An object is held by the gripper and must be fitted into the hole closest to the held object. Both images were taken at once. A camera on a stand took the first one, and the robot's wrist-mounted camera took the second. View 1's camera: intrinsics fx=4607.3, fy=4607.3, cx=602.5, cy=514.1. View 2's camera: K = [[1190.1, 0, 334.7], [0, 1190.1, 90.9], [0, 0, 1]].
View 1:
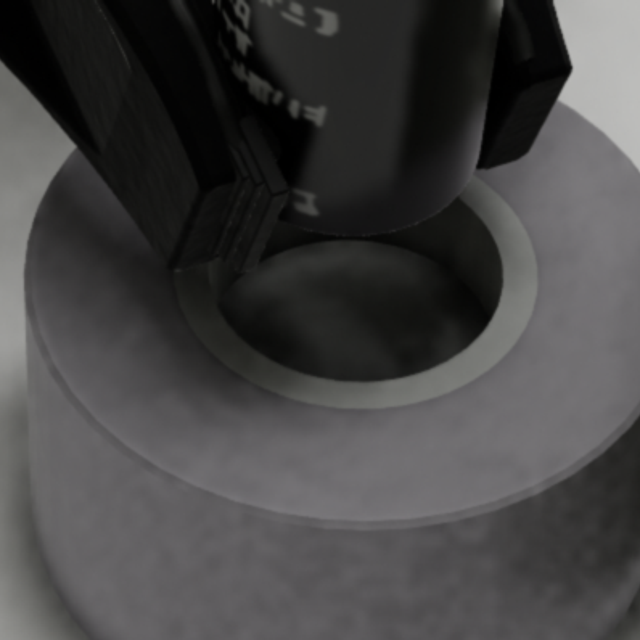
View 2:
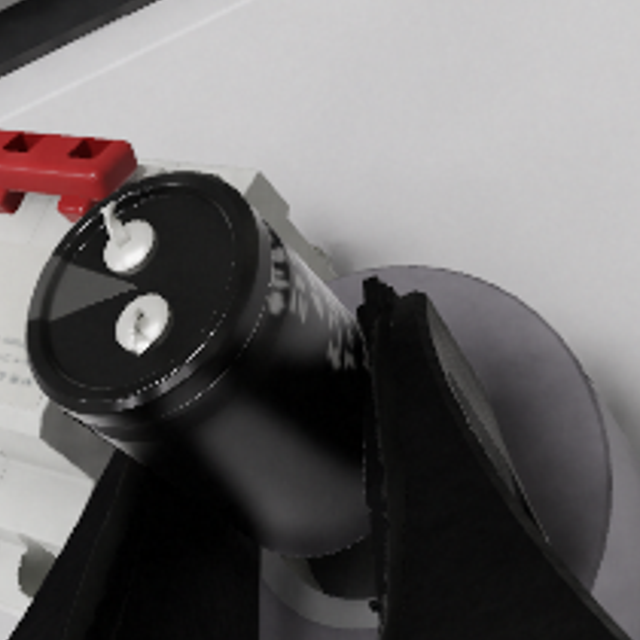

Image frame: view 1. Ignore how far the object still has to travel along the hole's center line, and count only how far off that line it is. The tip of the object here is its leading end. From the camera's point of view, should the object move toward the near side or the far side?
Toward the near side.
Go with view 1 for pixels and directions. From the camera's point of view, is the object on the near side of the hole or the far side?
The far side.
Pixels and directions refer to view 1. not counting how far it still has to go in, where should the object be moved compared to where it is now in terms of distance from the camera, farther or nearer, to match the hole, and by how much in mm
nearer, 1 mm
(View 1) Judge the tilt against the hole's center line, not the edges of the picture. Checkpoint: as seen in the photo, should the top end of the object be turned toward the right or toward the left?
left
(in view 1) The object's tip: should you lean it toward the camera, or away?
toward
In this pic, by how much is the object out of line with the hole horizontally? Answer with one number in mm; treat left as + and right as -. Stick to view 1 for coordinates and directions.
+2 mm
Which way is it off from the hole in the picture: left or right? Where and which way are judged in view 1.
Left
